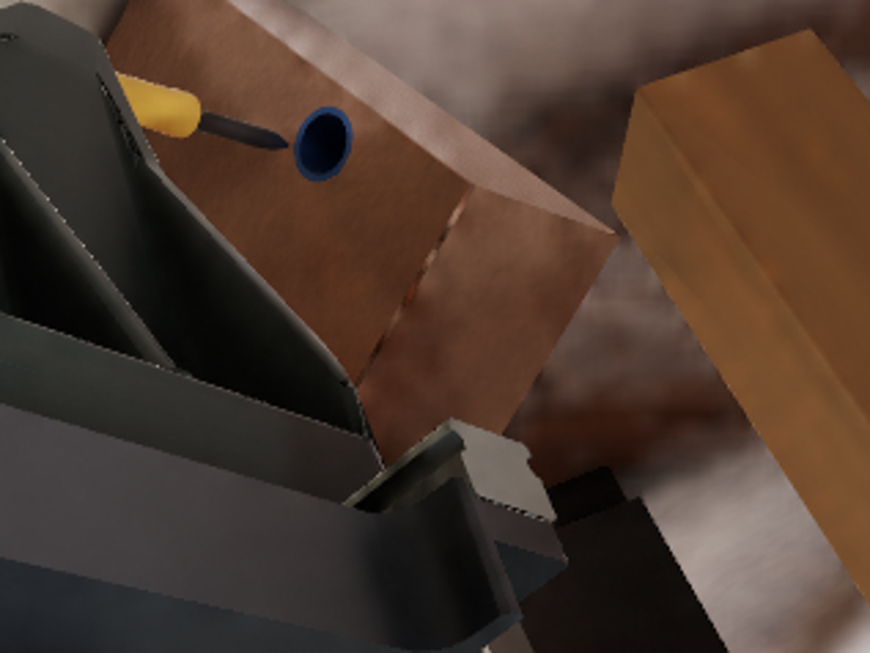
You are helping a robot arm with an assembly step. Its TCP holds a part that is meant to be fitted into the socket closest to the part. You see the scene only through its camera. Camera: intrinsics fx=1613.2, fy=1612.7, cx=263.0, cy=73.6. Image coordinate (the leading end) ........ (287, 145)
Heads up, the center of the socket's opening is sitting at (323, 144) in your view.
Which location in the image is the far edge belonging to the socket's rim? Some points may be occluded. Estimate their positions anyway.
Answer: (301, 136)

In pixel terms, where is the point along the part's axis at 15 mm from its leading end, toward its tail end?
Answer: (215, 124)

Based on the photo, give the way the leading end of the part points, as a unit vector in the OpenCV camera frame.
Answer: [0.66, 0.22, 0.72]

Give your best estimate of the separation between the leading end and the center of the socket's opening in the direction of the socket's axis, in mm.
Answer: 5

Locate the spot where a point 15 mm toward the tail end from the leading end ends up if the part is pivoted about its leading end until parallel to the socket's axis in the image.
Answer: (212, 120)

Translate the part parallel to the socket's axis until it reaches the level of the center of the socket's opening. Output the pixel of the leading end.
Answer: (309, 152)

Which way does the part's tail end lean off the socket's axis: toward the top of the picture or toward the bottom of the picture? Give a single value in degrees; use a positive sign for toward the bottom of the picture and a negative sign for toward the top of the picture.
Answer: 2

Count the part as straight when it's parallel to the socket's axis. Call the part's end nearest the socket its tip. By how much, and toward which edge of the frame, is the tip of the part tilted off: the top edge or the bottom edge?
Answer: 2° toward the top edge

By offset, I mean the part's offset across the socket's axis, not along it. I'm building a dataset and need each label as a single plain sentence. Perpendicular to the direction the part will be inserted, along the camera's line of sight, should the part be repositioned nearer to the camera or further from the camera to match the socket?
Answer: It should be repositioned nearer to the camera.

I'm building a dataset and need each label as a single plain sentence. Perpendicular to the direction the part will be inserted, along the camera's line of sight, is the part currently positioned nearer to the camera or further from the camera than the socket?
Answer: It is positioned further from the camera.
